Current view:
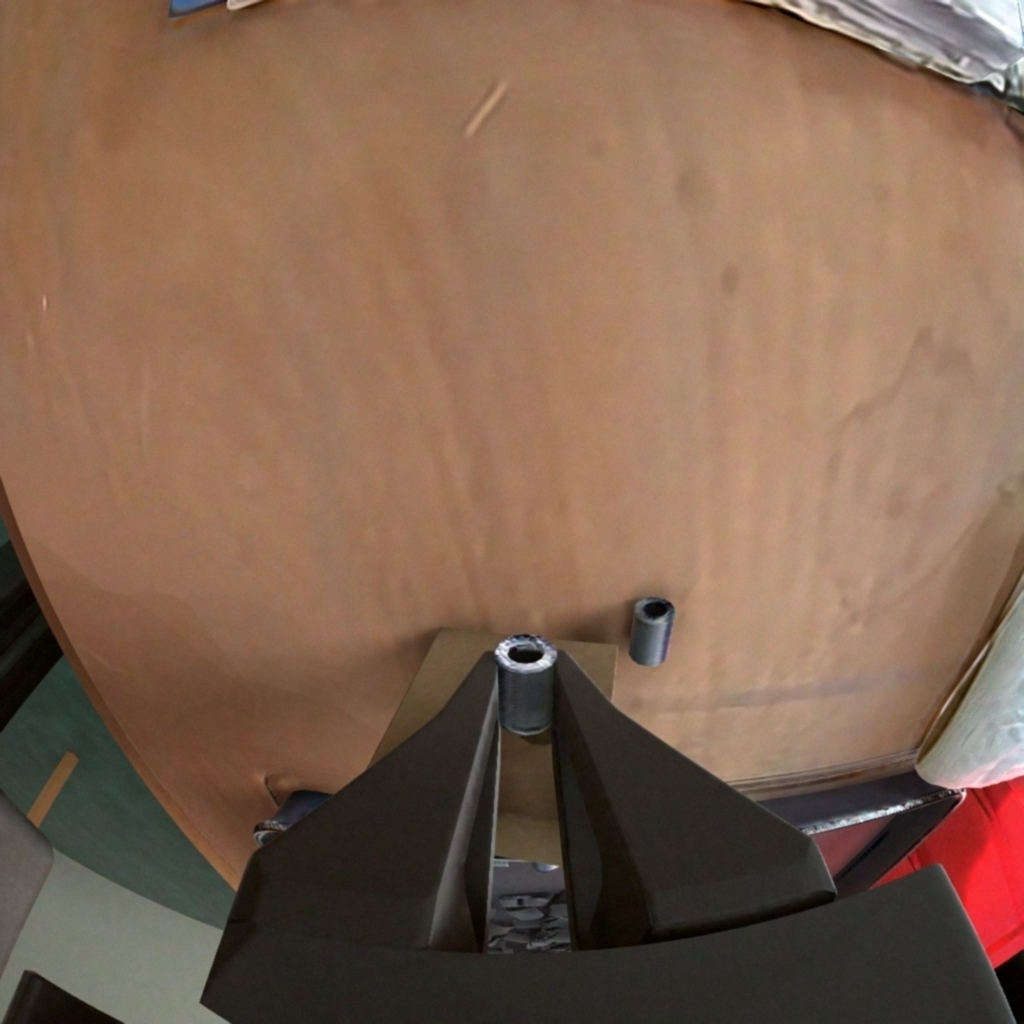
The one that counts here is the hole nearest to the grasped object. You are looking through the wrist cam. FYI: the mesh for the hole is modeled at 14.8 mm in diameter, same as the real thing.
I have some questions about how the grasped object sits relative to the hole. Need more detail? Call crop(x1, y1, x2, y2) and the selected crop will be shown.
crop(380, 630, 660, 910)
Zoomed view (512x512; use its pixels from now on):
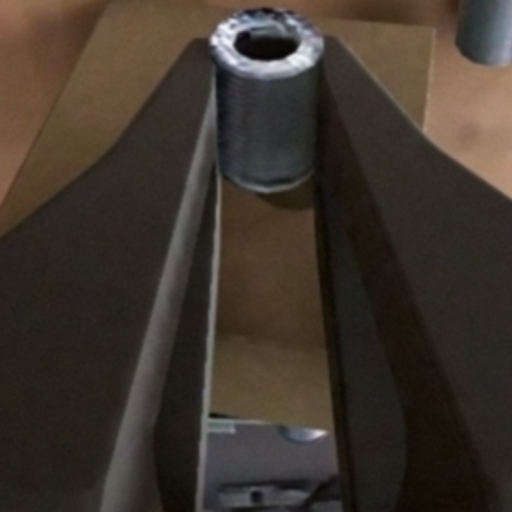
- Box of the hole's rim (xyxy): [246, 131, 350, 210]

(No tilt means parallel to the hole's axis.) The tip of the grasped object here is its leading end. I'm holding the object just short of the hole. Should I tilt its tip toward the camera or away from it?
Away from the camera.
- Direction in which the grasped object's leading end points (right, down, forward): [0.02, 0.92, 0.39]
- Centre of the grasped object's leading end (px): [266, 157]
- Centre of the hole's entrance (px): [297, 169]
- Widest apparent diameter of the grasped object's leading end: 105 px
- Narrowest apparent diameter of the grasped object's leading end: 73 px
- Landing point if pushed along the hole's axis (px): [270, 233]
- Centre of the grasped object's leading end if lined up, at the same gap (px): [296, 91]
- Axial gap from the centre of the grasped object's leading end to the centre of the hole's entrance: 16.1 mm
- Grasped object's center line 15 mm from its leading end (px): [266, 63]

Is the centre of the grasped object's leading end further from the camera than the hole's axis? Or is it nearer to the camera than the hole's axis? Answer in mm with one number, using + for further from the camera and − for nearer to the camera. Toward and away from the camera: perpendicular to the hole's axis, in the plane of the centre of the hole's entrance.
-11.1

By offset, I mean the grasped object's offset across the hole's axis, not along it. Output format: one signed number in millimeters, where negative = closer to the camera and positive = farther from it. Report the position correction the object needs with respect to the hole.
11.1
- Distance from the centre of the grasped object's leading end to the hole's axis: 11.8 mm
